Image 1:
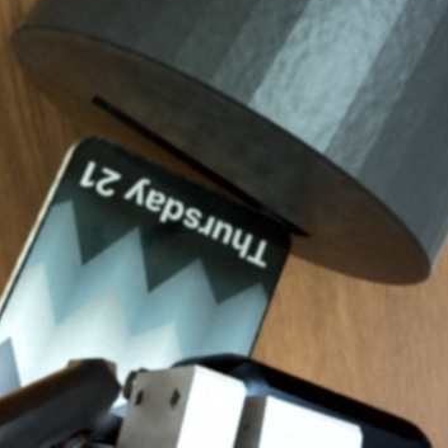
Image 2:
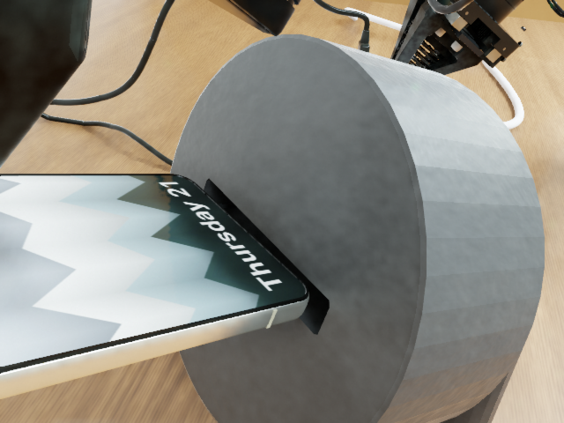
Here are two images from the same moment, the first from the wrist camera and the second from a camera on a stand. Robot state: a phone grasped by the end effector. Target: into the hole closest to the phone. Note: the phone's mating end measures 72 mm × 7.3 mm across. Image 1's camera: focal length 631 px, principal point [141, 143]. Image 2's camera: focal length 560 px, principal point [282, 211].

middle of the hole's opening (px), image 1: [201, 168]
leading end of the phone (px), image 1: [192, 179]
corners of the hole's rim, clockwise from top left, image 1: [95, 94], [313, 237], [295, 235], [90, 101]
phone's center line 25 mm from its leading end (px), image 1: [158, 259]
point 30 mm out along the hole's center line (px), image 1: [149, 256]
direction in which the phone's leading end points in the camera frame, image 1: [0.39, -0.90, 0.19]
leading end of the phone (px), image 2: [243, 236]
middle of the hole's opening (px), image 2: [254, 246]
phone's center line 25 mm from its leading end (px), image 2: [177, 243]
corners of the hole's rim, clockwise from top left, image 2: [207, 176], [331, 302], [316, 337], [199, 205]
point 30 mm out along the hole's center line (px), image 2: [170, 248]
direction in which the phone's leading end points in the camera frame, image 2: [0.70, -0.05, 0.71]
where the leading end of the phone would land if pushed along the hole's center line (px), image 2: [255, 236]
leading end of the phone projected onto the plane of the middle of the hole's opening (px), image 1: [200, 165]
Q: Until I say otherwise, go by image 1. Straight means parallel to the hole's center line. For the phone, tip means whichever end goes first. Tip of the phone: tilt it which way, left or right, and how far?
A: 8° to the right
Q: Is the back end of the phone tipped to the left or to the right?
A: right
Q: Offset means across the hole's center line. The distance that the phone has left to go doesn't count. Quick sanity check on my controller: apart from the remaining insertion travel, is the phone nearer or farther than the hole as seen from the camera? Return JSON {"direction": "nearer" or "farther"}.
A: {"direction": "nearer"}
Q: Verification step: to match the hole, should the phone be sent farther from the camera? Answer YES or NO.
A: YES
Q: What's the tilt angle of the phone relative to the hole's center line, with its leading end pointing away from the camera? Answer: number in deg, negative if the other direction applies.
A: -2
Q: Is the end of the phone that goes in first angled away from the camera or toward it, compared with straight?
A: toward
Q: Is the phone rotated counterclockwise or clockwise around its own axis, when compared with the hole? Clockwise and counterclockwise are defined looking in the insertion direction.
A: clockwise
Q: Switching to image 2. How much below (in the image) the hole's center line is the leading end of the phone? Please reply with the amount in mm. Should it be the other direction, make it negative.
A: -3
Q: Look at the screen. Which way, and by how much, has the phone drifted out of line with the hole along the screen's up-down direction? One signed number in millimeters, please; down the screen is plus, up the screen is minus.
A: -3 mm
